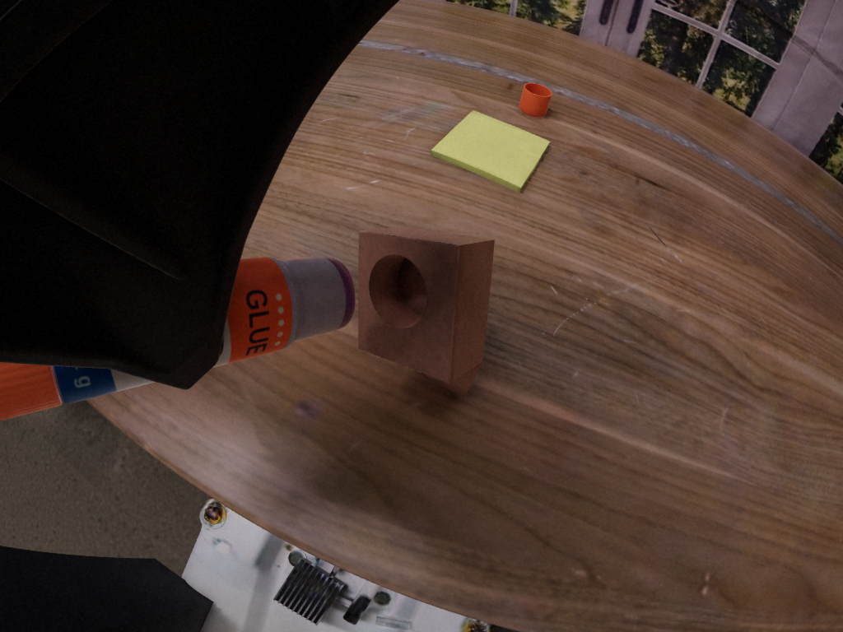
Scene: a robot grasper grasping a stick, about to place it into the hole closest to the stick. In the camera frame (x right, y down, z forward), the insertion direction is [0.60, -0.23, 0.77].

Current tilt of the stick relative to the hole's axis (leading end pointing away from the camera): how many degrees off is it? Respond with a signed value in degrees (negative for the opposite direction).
-2

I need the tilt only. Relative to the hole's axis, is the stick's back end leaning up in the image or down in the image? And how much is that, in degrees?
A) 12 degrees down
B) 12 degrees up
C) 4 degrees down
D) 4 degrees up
D

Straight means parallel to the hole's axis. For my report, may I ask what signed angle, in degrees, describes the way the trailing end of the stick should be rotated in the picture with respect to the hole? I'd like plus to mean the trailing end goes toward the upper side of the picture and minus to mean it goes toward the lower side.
-4°

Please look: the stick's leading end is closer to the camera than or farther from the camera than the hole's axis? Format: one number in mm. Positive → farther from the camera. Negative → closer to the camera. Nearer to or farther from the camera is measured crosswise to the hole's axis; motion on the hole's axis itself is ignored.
3.7

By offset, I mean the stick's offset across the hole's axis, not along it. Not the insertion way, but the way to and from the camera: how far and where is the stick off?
3.7 mm too far from the camera

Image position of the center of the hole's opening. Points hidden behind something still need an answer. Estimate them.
[396, 291]

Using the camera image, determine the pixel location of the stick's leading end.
[336, 292]

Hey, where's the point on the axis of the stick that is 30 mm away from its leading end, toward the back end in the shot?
[254, 306]

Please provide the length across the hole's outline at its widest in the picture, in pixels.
75 px

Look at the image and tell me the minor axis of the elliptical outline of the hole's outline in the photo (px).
56 px

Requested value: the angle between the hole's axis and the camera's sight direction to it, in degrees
42 degrees

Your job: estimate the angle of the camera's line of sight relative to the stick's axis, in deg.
53 degrees

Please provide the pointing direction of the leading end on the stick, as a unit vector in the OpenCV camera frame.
[0.64, -0.16, 0.75]

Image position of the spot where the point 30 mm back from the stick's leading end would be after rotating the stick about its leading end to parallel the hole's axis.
[257, 313]

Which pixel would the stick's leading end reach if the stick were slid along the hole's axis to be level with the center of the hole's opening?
[385, 280]

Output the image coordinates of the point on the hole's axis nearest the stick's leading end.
[347, 306]
